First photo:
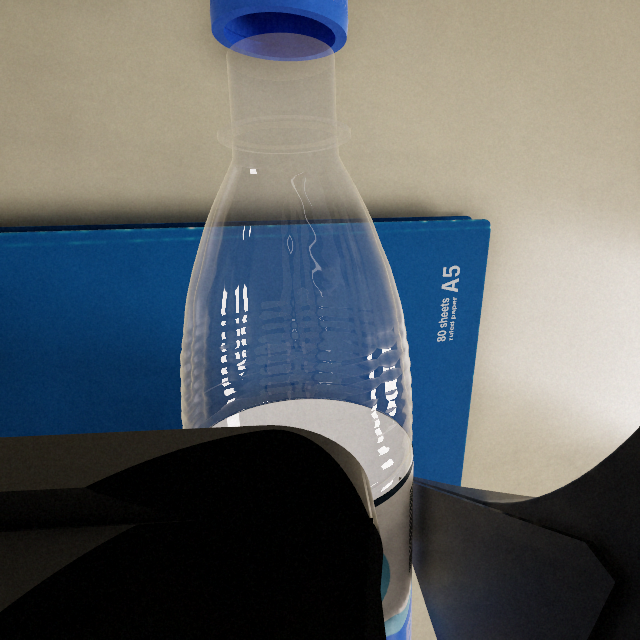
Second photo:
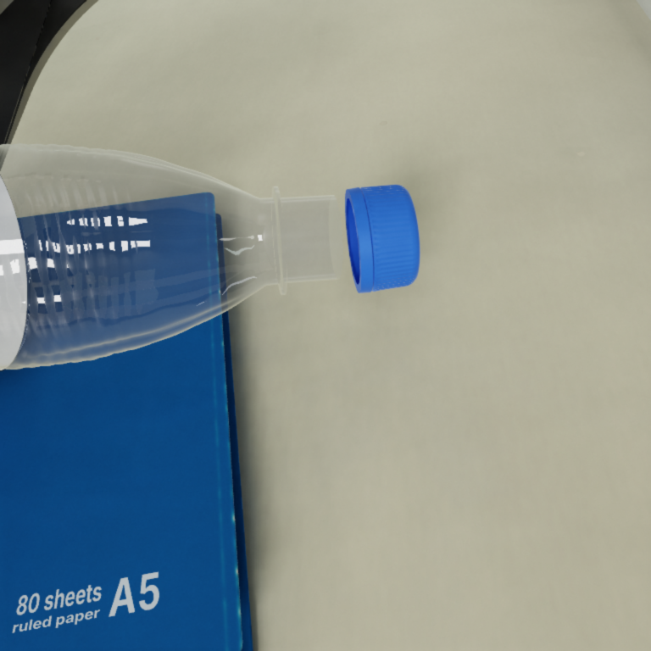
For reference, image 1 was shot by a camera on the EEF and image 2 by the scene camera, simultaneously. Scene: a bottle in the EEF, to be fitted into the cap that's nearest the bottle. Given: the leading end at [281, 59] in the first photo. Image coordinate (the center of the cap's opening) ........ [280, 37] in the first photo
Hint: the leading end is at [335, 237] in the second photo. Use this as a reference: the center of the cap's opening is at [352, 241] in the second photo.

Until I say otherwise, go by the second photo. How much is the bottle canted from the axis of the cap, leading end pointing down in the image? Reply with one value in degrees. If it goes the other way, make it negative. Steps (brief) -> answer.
Leading end at [335, 237]
50 mm back along its center line: [165, 249]
If it were straight, that would be at [168, 258]
The difference has a component of 9.5 px up in the image
At about 3.45 px/mm, that's 9.5 / 3.45 = 2.8 mm
Its back end leans asin(2.8 / 50) = 3° that way, so its leading end points down in the image
So: 3
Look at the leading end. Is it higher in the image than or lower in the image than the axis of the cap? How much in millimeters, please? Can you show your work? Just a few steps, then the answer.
Leading end at [335, 237], cap at [352, 241]
Gap along the axis ≈ 5.2 mm
Pushed straight in, it lands at [352, 235]
Its miss has a component of 6.4 px up in the image
Scale that way ≈ 3.35 px/mm
Offset = 6.4 / 3.35 = 1.9 mm
So: 1.9 mm higher
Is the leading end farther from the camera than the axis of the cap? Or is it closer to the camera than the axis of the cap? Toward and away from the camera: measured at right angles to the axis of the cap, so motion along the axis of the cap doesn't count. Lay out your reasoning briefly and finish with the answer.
The second photo: leading end at [335, 237], cap at [352, 241]
The first photo: leading end at [281, 59], cap at [280, 37]
Let g be the gap along the axis, d the offset away from the second photo's camera, and s the offset downward in the second photo
s ≈ -1.9 mm
In the second photo it looks 5.0 mm out along the axis: 0.99 g + 0.11 d = 5.0
In the first photo it looks 0.2 mm across the axis (right is positive): -0.93 d + 0.37 s = 0.2
Solving: g = 5.2 mm, d = -1.0 mm
So: closer
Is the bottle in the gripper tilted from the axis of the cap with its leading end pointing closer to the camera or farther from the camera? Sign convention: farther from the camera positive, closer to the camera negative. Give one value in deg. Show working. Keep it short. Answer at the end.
Leading end at [335, 237]
50 mm back along its center line: [165, 249]
If it were straight, that would be at [168, 258]
The difference has a component of 2.5 px closer to the camera
At about 0.62 px/mm, that's 2.5 / 0.62 = 4.0 mm
Its back end leans asin(4.0 / 50) = 5° that way, so its leading end points farther from the camera
So: 5
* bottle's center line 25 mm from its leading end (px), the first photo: [287, 172]
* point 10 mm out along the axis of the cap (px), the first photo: [280, 85]
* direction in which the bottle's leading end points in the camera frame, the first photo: [-0.04, -0.98, -0.21]
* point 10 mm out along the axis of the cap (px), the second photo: [320, 245]
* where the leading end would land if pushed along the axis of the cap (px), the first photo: [281, 34]
